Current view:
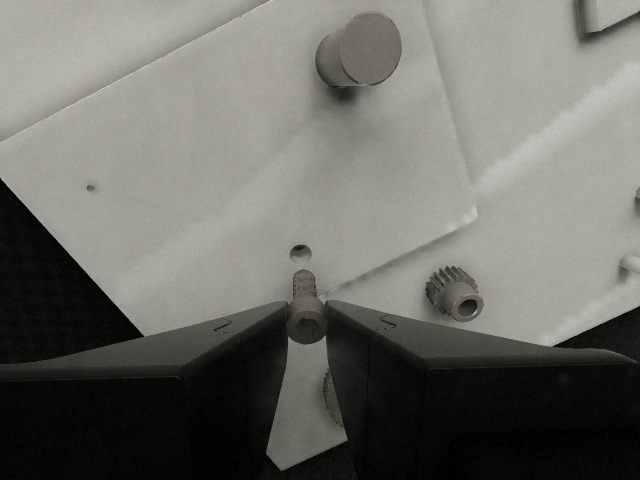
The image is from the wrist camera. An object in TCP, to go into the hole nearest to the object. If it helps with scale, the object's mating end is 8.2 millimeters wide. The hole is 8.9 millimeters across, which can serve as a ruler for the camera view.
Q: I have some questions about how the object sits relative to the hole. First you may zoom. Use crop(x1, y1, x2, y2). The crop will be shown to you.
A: crop(240, 230, 360, 350)
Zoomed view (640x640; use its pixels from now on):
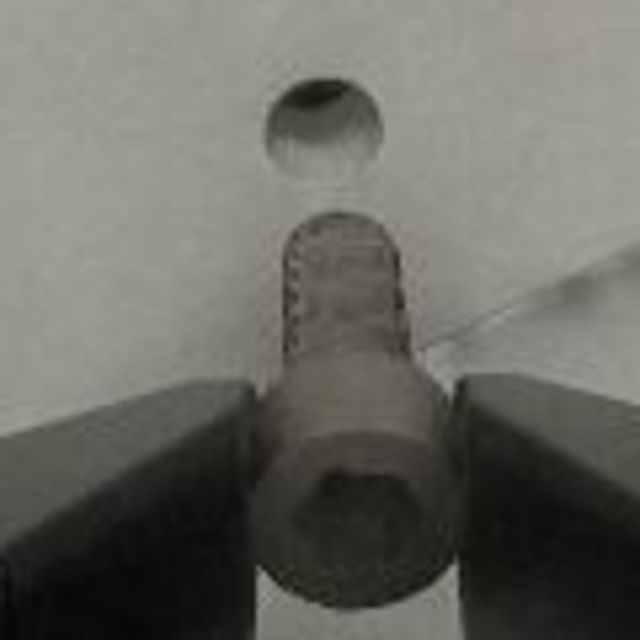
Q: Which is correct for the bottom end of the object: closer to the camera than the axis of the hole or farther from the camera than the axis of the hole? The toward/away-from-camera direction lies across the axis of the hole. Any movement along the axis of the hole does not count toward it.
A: farther
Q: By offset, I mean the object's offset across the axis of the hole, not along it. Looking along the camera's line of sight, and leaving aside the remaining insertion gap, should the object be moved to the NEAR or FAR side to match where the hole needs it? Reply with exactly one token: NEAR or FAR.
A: NEAR
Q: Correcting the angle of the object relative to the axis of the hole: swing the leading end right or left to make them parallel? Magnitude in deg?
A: 4 deg left
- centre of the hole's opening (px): (324,133)
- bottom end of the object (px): (340,261)
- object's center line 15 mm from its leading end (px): (349,385)
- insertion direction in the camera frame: [-0.15, -0.40, 0.90]
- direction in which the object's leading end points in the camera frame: [-0.08, -0.41, 0.91]
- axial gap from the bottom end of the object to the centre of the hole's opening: 17 mm
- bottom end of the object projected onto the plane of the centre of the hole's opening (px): (317,154)
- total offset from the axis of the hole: 2 mm
